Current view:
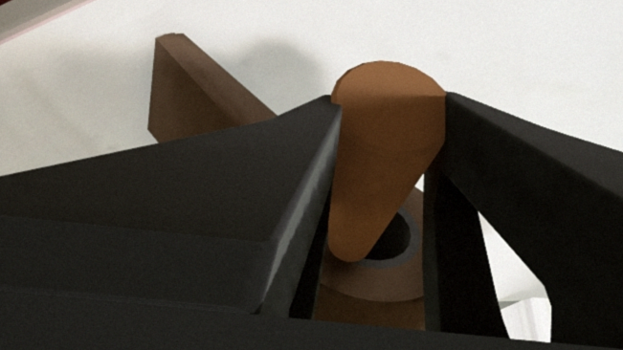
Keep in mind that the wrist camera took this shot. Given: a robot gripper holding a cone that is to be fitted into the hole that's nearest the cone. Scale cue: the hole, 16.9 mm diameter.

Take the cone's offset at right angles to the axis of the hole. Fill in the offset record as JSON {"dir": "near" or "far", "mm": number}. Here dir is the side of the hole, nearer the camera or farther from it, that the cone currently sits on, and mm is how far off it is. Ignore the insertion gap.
{"dir": "near", "mm": 8.0}

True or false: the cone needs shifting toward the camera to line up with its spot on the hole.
False

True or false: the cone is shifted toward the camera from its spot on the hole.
True

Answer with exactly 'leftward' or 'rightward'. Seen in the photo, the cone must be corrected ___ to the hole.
rightward

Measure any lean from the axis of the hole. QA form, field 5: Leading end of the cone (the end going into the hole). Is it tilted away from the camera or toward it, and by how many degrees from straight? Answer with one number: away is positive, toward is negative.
16°

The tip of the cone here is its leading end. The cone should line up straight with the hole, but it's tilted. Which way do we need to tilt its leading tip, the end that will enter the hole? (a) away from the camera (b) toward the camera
b
